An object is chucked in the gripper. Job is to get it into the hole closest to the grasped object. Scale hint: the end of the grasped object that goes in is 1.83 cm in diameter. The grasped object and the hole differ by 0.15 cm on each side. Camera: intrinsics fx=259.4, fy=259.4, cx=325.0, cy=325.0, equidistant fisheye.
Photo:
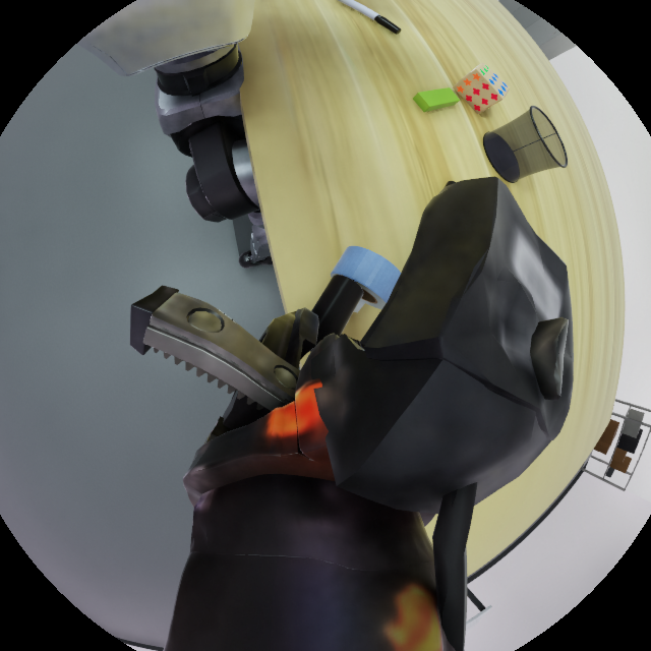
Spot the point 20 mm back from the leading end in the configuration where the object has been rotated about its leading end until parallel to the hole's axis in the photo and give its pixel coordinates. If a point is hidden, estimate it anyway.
[328, 318]

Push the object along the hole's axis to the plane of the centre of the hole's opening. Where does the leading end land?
[350, 280]

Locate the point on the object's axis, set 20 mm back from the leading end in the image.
[329, 317]

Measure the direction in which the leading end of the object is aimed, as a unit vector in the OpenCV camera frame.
[0.49, -0.84, 0.21]

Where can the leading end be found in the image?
[348, 285]

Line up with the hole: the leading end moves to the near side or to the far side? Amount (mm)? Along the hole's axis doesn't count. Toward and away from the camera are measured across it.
Can't tell exactly from this view: somewhere between 3.0 mm to the far side and 15.0 mm to the far side. A closer look or another angle would help.

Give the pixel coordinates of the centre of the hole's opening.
[359, 292]

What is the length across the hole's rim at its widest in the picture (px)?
38

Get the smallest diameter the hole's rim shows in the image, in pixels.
8

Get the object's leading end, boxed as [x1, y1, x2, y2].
[332, 274, 364, 295]

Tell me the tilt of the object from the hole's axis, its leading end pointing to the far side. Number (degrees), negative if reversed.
9.7

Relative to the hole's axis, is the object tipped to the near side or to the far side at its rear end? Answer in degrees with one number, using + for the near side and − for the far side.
9.7
